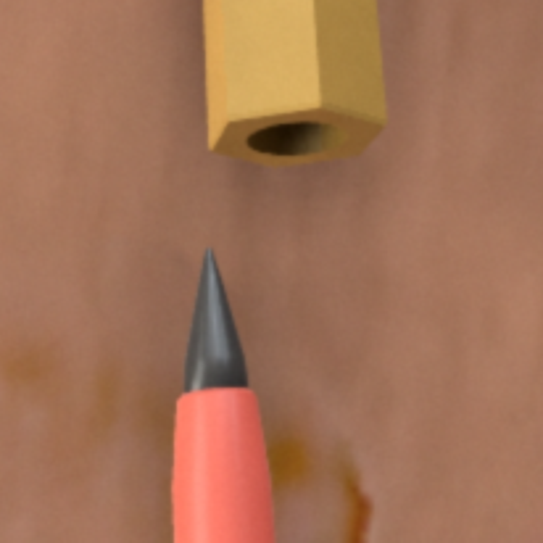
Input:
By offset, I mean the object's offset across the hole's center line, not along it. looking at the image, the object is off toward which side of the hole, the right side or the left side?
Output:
the left side
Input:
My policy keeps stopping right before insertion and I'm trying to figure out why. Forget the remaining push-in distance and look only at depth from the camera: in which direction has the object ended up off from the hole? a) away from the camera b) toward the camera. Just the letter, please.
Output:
a
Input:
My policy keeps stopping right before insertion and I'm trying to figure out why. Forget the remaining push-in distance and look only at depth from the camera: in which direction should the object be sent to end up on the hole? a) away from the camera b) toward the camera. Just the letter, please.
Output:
b
